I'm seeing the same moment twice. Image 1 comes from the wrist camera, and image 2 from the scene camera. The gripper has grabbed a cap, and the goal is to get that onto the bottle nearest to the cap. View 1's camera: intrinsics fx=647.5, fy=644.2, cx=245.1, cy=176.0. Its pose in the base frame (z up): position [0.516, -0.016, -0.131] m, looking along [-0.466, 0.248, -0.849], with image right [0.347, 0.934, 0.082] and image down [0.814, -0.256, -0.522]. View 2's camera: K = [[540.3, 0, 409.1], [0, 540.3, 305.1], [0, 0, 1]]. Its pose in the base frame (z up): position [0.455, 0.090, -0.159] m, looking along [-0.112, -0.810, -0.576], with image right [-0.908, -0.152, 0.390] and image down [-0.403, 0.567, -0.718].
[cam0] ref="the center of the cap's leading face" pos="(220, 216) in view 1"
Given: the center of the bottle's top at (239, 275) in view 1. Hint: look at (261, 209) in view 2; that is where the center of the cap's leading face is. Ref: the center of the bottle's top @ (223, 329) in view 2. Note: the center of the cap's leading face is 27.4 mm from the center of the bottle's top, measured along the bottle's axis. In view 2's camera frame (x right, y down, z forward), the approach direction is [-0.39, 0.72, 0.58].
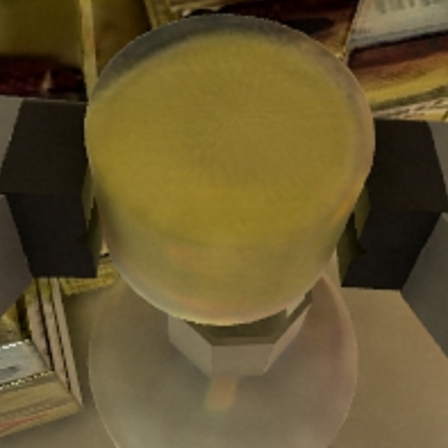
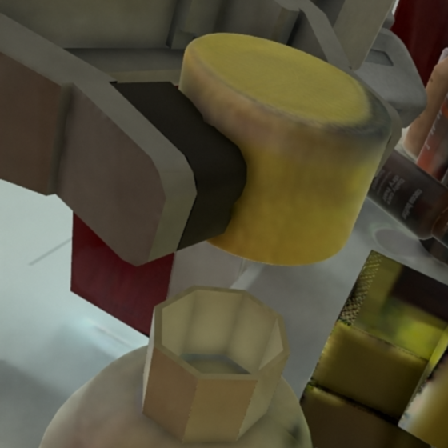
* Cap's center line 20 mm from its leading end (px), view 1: (229, 137)
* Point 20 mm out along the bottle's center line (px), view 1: (248, 226)
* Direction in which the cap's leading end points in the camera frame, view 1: [-0.08, 0.53, 0.84]
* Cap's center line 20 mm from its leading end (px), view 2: (289, 110)
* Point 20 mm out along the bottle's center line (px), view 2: (244, 255)
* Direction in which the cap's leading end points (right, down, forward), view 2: [-0.40, 0.71, 0.58]
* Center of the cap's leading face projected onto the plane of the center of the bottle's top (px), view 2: (231, 313)
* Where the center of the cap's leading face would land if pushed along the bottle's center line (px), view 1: (213, 286)
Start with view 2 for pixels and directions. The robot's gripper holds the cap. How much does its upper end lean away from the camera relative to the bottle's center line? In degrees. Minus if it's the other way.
0
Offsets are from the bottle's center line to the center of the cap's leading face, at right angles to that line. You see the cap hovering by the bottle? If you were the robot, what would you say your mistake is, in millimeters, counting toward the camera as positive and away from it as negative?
-5 mm
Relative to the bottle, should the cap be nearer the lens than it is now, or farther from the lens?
Nearer
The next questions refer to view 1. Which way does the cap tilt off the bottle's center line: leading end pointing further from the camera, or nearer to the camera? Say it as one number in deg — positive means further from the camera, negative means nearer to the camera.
-1
